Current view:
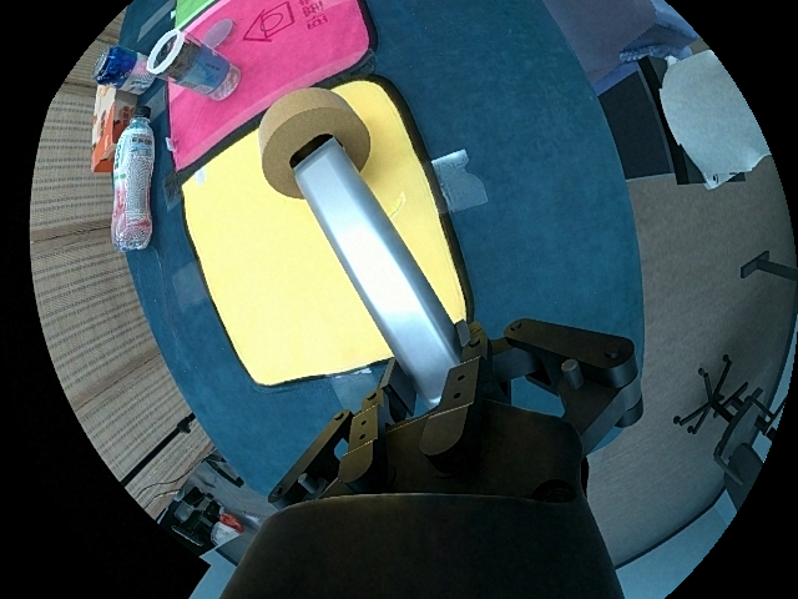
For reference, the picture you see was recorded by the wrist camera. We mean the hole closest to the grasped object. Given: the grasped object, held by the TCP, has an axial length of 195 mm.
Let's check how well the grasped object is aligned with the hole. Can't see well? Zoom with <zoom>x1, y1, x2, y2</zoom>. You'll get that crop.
<zoom>170, 80, 440, 350</zoom>
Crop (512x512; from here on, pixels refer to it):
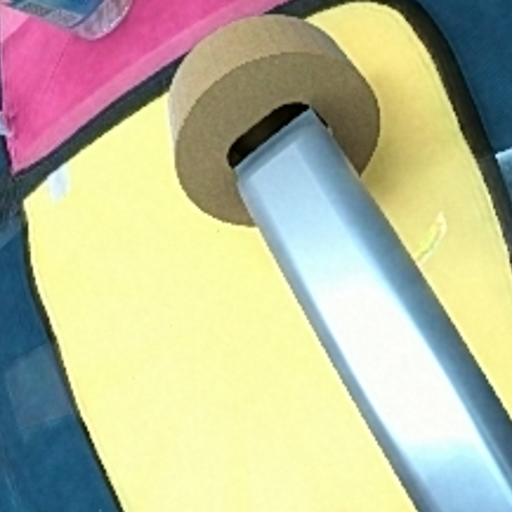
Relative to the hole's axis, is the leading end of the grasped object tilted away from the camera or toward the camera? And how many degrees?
Toward, 16.8 degrees
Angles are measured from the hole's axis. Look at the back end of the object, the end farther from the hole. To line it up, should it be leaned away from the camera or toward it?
Toward it
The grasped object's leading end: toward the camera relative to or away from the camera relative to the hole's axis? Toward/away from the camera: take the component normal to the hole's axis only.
Toward
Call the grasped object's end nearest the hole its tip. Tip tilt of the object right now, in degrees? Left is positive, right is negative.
+5.6°
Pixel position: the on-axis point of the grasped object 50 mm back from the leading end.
(330, 237)
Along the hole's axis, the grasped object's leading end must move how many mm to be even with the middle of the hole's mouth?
1.7 mm
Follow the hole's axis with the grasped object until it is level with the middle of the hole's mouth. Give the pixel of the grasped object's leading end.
(270, 134)
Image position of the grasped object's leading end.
(271, 137)
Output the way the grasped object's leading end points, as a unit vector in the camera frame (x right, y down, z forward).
[-0.51, -0.86, 0.07]
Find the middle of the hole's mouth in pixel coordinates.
(280, 147)
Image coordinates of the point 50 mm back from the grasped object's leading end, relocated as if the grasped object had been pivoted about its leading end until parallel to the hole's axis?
(306, 219)
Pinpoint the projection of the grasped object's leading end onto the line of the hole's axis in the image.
(281, 149)
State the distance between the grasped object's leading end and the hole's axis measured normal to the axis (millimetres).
7.6 mm
